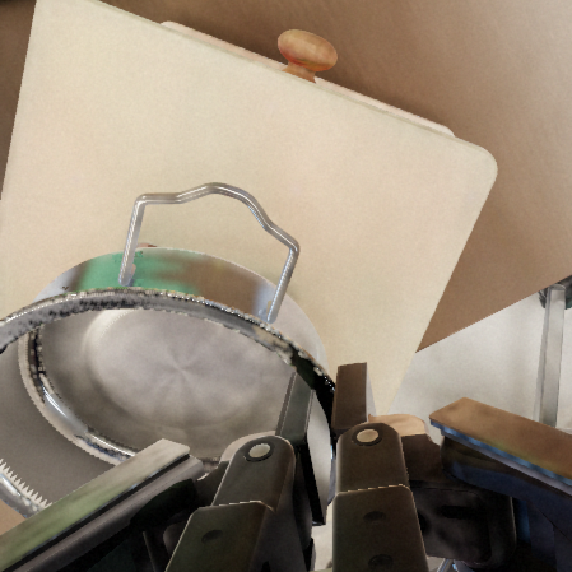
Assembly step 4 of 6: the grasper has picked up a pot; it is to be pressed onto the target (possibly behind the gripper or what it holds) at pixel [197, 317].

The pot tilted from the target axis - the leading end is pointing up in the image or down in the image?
Up
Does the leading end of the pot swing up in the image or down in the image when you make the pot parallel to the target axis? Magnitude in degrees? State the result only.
15° down
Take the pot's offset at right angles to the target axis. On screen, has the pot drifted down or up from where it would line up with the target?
Down
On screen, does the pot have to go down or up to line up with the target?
Up
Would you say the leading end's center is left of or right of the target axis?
Right
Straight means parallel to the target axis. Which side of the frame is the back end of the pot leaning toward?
Right
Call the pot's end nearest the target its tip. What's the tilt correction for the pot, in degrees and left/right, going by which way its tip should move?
6° right
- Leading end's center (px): (180, 368)
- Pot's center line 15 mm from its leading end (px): (170, 404)
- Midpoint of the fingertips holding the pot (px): (335, 400)
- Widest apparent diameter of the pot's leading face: 293 px
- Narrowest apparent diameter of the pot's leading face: 212 px
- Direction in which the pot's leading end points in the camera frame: [-0.01, -0.57, 0.82]
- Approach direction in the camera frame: [0.09, -0.33, 0.94]
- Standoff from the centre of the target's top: 32.2 mm
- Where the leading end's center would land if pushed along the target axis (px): (209, 325)
